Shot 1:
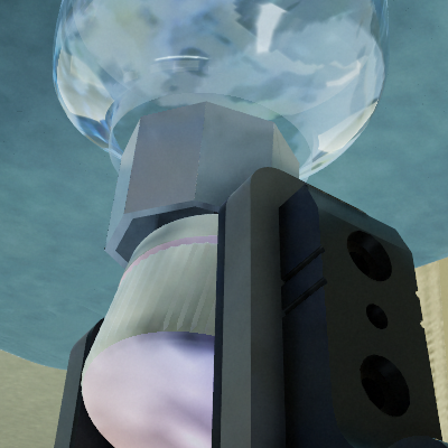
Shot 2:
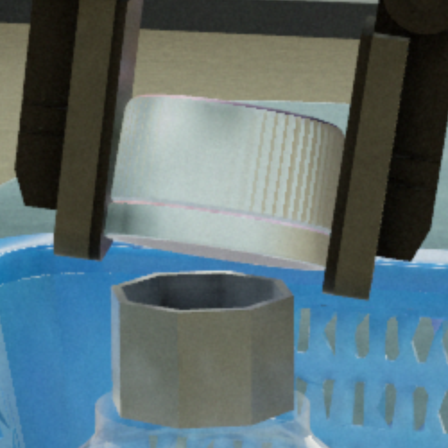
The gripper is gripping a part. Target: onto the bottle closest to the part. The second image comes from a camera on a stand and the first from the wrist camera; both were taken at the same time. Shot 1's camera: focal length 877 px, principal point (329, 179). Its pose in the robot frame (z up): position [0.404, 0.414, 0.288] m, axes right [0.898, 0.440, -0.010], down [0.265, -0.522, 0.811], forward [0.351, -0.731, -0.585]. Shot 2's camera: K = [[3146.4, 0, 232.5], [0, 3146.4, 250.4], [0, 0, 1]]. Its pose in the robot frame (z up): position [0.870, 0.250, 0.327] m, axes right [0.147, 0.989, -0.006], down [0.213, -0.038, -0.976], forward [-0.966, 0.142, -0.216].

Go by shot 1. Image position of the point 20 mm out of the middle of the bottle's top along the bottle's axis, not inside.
(185, 387)

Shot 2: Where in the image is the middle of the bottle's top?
(201, 290)

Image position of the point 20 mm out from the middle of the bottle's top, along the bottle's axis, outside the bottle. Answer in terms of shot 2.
(200, 154)

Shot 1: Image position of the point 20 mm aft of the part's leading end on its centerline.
(203, 420)

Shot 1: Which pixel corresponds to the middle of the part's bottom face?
(240, 302)

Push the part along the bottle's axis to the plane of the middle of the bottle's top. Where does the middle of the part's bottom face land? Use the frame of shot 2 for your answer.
(216, 300)

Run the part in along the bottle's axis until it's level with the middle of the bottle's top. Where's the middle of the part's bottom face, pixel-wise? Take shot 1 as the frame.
(243, 259)

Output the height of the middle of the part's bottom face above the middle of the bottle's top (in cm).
0.68 cm

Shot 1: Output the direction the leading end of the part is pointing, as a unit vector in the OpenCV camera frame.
[0.14, -0.61, 0.78]

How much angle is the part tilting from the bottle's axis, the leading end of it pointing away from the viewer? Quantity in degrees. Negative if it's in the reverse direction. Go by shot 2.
-15.6

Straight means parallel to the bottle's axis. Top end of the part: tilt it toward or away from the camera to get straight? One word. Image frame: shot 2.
toward

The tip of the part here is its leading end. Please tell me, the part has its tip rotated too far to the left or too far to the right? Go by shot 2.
Too far to the left.

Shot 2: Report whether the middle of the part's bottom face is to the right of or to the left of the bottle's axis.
Right

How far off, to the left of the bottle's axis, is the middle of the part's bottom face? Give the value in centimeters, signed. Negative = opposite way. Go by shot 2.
-0.21

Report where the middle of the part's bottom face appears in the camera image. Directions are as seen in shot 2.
(215, 253)

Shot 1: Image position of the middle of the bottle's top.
(200, 253)

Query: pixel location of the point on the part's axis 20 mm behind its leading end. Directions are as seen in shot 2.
(237, 113)

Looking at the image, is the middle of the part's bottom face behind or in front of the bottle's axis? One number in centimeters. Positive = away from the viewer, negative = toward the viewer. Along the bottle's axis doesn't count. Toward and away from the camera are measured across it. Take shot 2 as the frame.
-0.58

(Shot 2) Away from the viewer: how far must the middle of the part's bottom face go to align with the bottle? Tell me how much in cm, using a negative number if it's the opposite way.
0.58
